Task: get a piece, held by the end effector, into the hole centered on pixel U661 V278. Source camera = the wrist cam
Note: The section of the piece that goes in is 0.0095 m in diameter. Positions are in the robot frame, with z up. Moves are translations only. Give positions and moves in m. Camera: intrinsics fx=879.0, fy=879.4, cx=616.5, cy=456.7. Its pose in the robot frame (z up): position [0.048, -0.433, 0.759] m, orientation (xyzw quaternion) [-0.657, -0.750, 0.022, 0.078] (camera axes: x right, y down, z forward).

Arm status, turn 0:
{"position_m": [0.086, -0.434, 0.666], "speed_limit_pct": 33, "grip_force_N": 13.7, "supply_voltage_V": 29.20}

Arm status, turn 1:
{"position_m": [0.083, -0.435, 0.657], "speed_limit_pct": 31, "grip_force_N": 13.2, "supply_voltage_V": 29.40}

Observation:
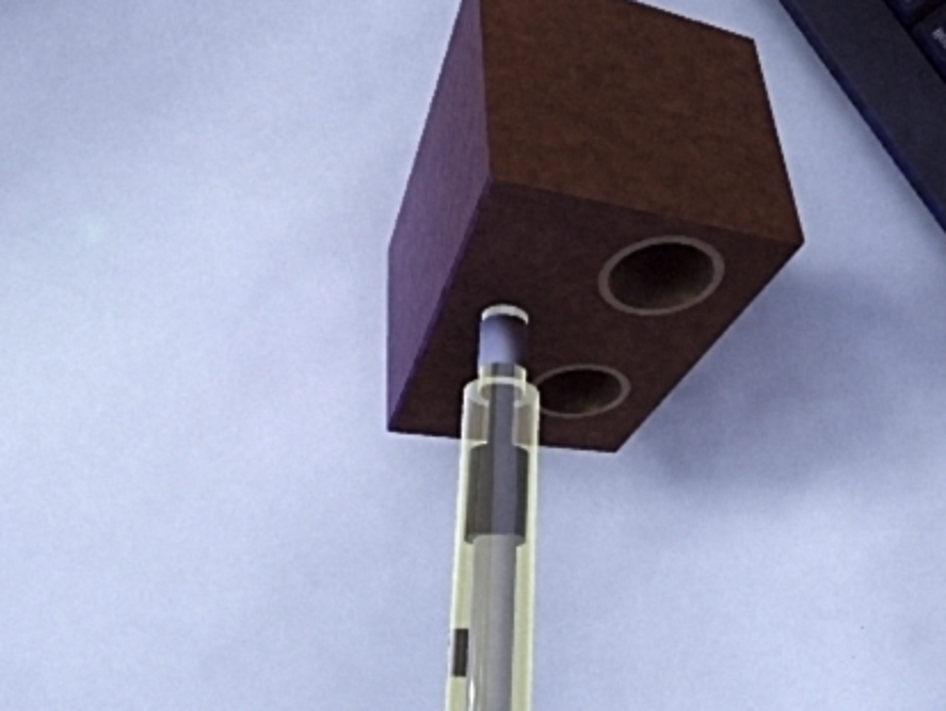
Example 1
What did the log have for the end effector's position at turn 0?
[0.086, -0.434, 0.666]
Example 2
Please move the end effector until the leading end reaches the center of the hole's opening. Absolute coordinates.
[0.076, -0.415, 0.660]
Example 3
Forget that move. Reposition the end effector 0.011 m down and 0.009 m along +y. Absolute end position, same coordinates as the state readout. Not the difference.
[0.083, -0.426, 0.646]
